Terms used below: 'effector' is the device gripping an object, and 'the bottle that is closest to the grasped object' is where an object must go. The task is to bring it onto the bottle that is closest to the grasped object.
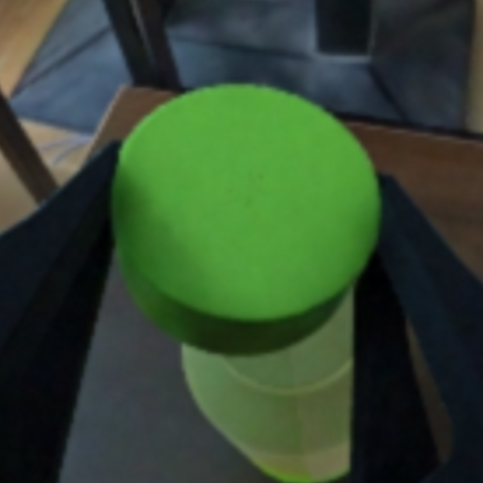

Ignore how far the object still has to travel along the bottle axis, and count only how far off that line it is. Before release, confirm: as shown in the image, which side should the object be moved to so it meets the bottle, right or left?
Right

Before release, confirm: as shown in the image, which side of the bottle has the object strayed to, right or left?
Left

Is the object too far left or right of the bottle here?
left

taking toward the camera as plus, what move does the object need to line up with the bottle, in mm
+3 mm

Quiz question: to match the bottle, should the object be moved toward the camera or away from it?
Toward it

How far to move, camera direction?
3 mm toward the camera.

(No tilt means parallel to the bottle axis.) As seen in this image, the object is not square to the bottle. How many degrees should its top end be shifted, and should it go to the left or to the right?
12 degrees, to the left

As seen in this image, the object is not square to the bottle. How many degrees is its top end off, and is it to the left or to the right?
12 degrees, to the right

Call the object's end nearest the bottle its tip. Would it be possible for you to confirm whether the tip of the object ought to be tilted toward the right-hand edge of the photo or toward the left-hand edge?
It ought to be tilted toward the right-hand edge.
